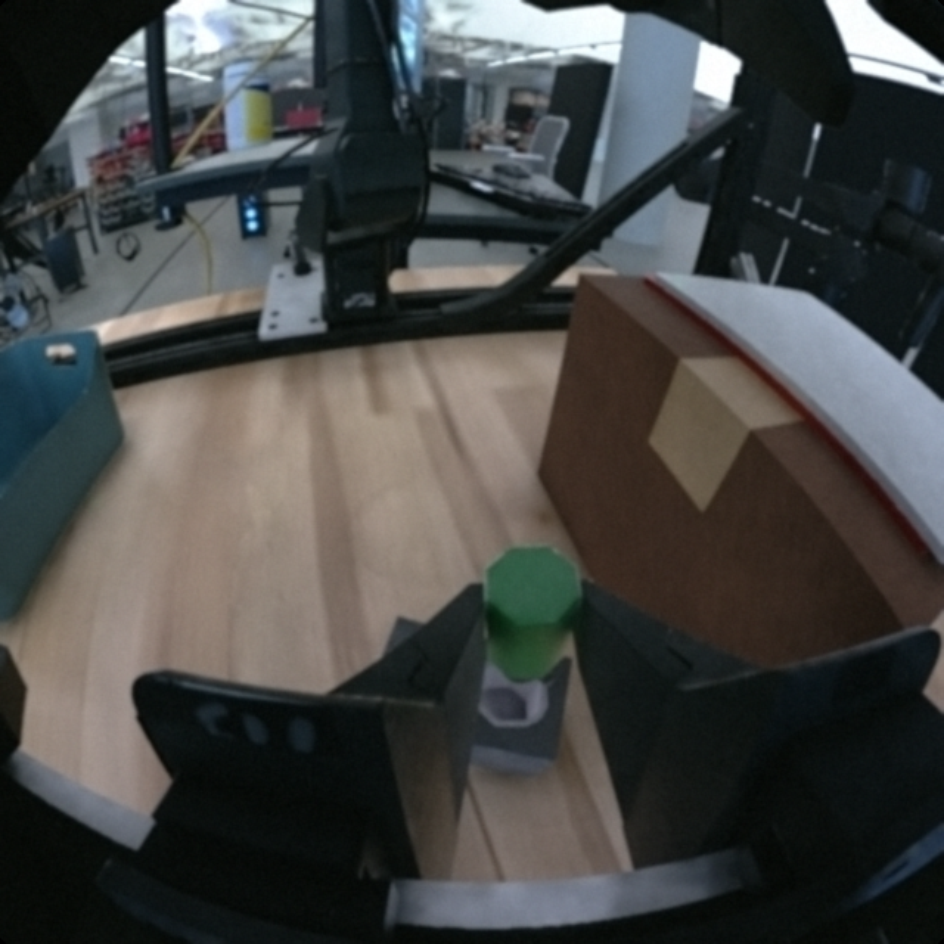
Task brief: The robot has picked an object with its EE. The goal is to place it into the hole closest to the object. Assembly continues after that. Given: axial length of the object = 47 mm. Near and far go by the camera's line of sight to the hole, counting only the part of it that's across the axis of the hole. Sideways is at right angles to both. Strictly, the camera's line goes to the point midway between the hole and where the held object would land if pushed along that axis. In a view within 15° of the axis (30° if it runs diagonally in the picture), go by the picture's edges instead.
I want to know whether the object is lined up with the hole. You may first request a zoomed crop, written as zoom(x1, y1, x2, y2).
zoom(430, 560, 630, 760)
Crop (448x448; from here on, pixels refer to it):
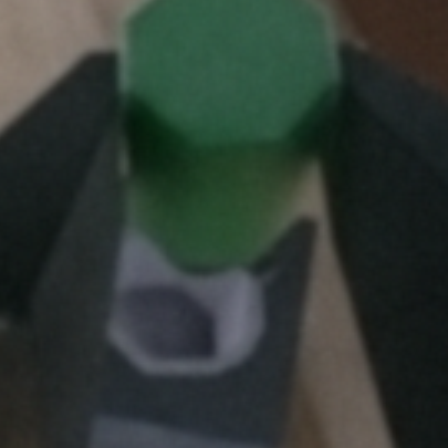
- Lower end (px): (205, 232)
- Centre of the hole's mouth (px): (179, 294)
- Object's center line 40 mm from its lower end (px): (225, 84)
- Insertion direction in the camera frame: [-0.07, 0.71, 0.70]
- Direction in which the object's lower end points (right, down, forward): [0.04, 0.71, 0.70]
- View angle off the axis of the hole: 20°
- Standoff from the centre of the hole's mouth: 22.3 mm
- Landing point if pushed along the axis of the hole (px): (181, 285)
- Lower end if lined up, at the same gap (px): (203, 243)
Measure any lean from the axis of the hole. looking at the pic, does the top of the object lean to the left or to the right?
left
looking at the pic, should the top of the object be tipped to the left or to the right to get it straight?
right
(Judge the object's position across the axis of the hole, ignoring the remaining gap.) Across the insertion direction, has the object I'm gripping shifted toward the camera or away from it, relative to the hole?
It has shifted away from the camera.
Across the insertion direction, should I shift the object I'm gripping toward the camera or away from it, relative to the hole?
I should shift it toward the camera.
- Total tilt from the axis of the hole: 6°
